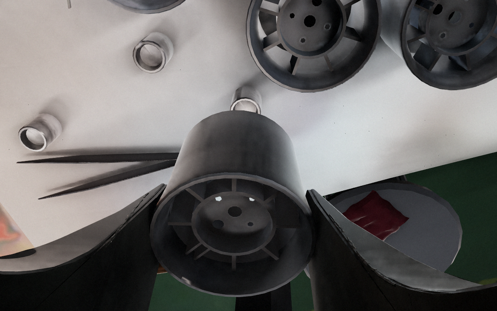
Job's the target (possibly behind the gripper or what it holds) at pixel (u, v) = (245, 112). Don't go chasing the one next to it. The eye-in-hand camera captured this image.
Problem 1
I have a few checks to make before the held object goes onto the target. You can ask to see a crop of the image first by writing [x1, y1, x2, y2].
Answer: [160, 70, 380, 290]
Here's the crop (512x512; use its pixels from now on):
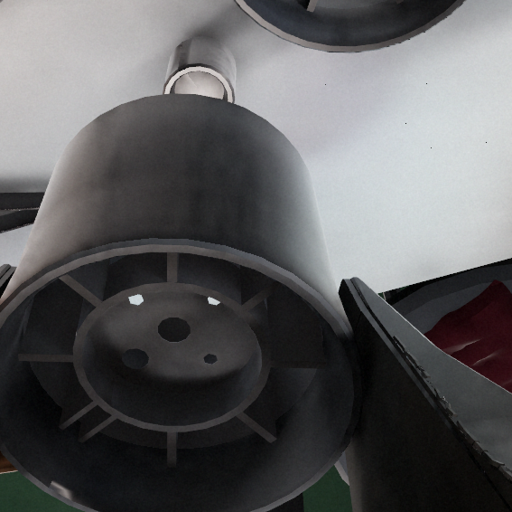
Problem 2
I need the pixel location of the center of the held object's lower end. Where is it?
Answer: [181, 215]
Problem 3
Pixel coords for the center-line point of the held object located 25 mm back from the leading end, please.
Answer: [176, 295]
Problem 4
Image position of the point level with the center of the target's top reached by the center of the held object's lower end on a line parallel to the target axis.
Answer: [196, 105]
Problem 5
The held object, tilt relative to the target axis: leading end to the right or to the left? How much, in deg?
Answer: 2 deg left
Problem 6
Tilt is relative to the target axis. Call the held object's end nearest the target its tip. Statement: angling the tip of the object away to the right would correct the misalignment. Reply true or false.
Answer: true
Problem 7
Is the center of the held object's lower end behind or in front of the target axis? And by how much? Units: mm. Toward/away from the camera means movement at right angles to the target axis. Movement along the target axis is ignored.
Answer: 2 mm behind
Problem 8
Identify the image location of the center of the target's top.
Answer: [198, 98]
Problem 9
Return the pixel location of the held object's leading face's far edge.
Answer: [168, 319]
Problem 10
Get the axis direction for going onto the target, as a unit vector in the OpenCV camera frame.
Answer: [0.04, -0.51, 0.86]
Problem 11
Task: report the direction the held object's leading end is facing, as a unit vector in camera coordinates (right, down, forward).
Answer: [0.01, -0.52, 0.85]
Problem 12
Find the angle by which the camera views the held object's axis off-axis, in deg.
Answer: 33
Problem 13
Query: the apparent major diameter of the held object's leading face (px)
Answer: 269
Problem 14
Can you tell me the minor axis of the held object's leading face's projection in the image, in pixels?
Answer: 226
